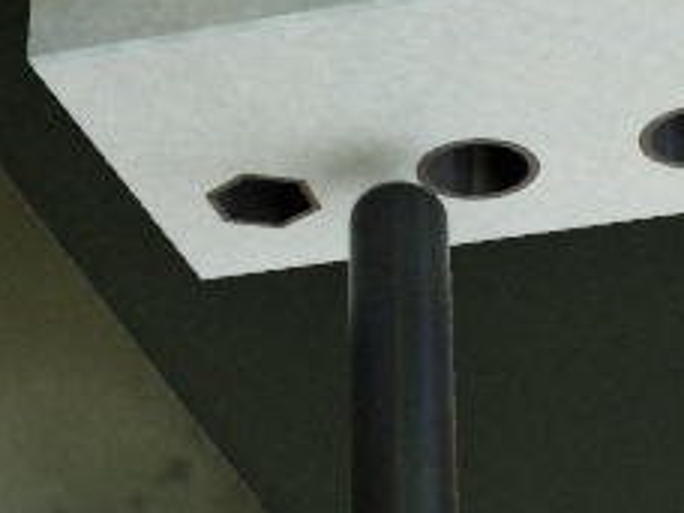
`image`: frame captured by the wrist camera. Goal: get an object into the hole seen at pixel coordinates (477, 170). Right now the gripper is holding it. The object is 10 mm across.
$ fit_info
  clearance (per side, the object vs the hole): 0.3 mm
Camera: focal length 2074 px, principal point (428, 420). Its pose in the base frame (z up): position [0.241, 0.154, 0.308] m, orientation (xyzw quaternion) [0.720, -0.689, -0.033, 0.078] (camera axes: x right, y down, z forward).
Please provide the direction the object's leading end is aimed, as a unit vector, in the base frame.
[0.74, 0.01, -0.67]
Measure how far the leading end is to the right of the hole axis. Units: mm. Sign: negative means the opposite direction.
-8
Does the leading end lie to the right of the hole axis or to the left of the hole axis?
Left
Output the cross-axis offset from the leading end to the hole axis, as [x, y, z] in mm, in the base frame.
[-0.9, -8.4, -2.0]
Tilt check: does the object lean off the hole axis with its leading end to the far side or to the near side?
Far side
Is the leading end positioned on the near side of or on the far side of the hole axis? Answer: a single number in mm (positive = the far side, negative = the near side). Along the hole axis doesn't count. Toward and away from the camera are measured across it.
-3
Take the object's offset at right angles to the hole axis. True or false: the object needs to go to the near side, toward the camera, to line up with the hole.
False
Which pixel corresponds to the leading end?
(398, 200)
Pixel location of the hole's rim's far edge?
(477, 195)
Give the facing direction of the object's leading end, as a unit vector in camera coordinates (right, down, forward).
[-0.02, -0.84, 0.54]
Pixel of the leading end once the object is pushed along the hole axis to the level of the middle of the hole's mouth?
(397, 158)
